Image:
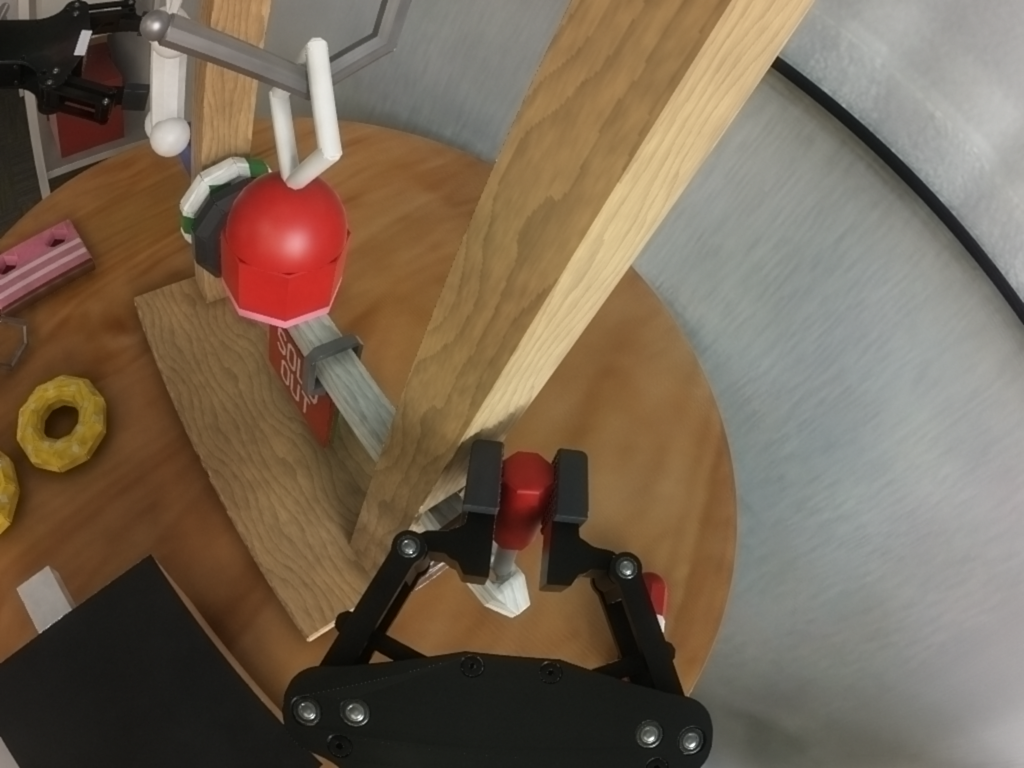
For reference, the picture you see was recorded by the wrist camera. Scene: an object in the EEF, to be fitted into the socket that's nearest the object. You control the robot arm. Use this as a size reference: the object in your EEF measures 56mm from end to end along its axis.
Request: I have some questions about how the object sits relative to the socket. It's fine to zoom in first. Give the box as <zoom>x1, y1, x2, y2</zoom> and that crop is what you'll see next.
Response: <zoom>470, 510, 570, 610</zoom>
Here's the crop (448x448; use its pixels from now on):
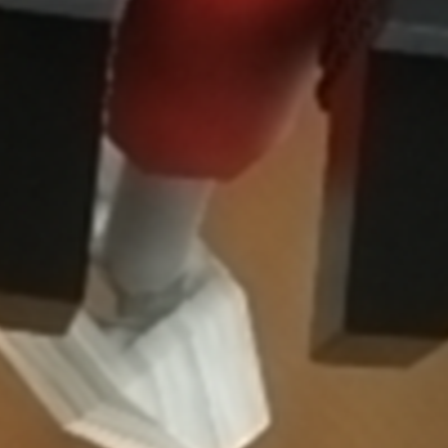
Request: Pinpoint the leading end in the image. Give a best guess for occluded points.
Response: (136, 277)
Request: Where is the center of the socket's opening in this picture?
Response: (124, 267)
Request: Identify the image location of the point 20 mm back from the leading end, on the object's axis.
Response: (172, 146)
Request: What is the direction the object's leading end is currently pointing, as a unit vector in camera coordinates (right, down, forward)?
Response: [-0.14, 0.72, 0.68]
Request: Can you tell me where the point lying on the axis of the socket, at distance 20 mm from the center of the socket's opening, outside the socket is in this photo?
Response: (230, 184)
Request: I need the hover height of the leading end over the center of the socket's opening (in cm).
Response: 0.1 cm
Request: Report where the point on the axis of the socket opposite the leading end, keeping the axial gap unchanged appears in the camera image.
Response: (130, 262)
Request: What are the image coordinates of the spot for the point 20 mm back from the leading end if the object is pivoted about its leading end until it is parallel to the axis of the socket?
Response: (243, 195)
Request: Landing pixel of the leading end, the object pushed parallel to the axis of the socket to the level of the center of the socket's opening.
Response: (130, 282)
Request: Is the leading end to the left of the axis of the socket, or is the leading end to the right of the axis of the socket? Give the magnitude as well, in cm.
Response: 0.0 cm
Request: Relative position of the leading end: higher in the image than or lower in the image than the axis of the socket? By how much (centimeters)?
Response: lower, 0.1 cm
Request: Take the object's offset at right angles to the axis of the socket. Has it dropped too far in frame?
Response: Yes
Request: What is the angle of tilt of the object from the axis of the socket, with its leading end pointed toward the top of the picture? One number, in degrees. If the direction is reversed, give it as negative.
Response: -9
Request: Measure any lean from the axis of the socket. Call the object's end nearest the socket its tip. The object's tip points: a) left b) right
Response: b
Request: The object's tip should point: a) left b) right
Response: a
